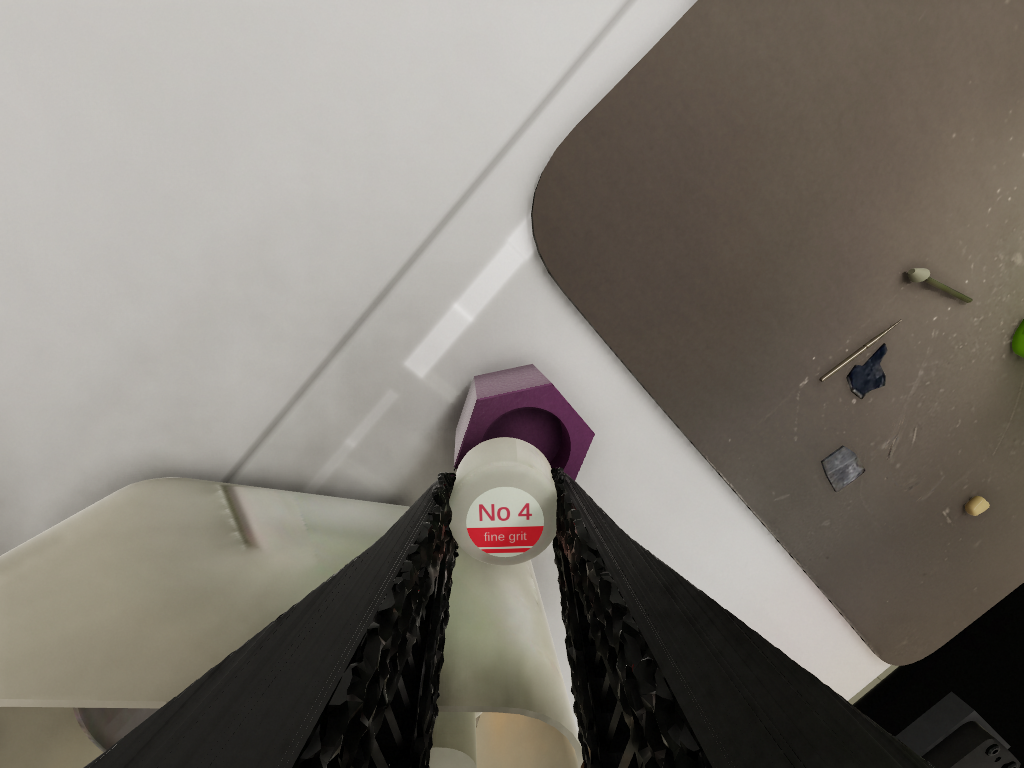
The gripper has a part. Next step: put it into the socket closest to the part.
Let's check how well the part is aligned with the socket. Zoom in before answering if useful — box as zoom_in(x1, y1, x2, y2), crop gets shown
zoom_in(380, 360, 630, 610)
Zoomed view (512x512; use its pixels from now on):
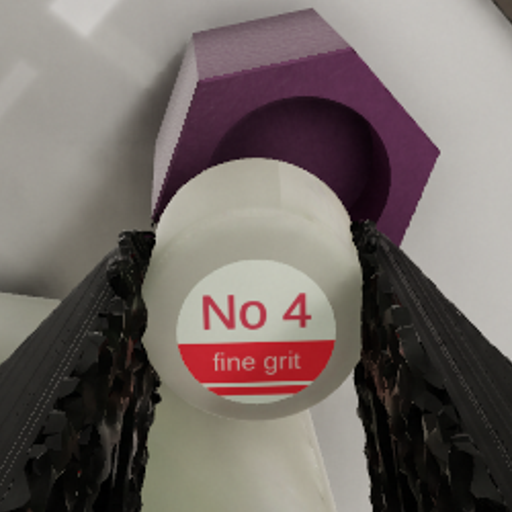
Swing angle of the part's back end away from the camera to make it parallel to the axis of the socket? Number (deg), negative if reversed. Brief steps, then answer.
Leading end at (255, 253)
10 mm back along its center line: (255, 289)
If it were straight, that would be at (263, 293)
The difference has a component of 6.2 px closer to the camera
At about 6.34 px/mm, that's 6.2 / 6.34 = 1.0 mm
Its back end leans asin(1.0 / 10) = 6° that way, so its leading end points farther from the camera
So: 6
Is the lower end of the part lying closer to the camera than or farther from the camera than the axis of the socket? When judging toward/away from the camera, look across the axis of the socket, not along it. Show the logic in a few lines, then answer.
Leading end at (255, 253), socket at (299, 186)
Gap along the axis ≈ 14.1 mm
Pushed straight in, it lands at (245, 208)
Its miss has a component of 5.0 px farther from the camera
Scale that way ≈ 5.28 px/mm
Offset = 5.0 / 5.28 = 0.9 mm
So: farther
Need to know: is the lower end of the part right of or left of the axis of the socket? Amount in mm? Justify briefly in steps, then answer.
Leading end at (255, 253), socket at (299, 186)
Gap along the axis ≈ 14.1 mm
Pushed straight in, it lands at (245, 208)
Its miss has a component of 58.0 px left
Scale that way ≈ 5.88 px/mm
Offset = 58.0 / 5.88 = 9.9 mm
So: 9.9 mm left
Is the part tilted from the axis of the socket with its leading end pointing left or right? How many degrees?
6 degrees right
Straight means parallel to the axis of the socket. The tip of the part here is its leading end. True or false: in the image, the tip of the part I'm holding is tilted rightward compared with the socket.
True
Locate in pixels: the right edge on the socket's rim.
(388, 157)
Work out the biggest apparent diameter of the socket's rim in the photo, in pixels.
189
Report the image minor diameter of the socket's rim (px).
169
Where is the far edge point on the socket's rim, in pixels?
(322, 264)
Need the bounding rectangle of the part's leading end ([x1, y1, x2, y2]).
[153, 157, 355, 344]
